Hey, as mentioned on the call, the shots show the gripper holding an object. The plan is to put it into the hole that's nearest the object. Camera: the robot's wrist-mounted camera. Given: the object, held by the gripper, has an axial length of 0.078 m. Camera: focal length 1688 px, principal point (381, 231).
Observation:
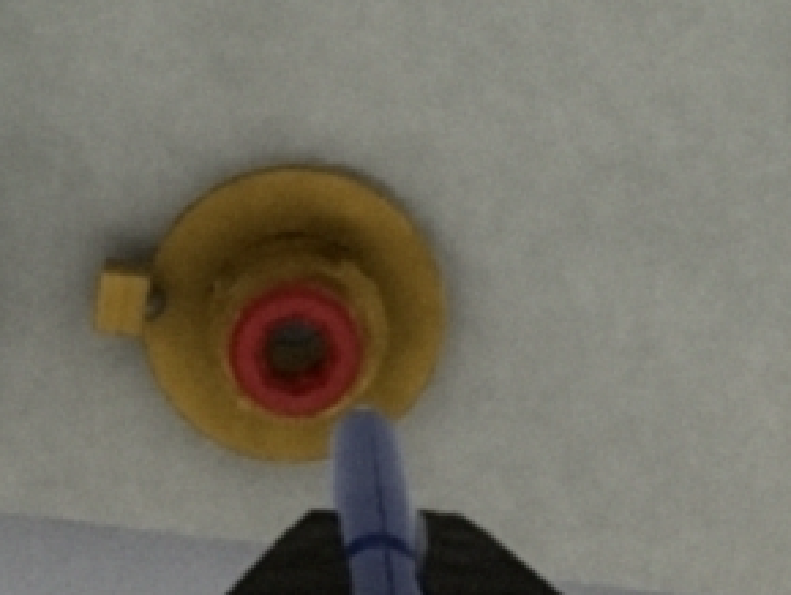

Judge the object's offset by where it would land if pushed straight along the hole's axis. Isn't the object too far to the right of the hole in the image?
Yes
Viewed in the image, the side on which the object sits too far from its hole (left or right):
Right
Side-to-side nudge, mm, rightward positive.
-7.4 mm
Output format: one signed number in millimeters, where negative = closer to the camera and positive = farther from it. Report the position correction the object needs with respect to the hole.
-1.7
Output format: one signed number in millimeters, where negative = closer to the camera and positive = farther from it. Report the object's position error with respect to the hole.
1.7
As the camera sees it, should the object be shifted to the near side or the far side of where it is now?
the near side
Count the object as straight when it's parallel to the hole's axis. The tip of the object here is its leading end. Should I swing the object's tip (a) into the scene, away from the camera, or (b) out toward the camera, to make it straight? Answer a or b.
b
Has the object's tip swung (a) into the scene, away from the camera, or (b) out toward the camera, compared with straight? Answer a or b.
a
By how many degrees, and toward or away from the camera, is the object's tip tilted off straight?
5 degrees, away from the camera.
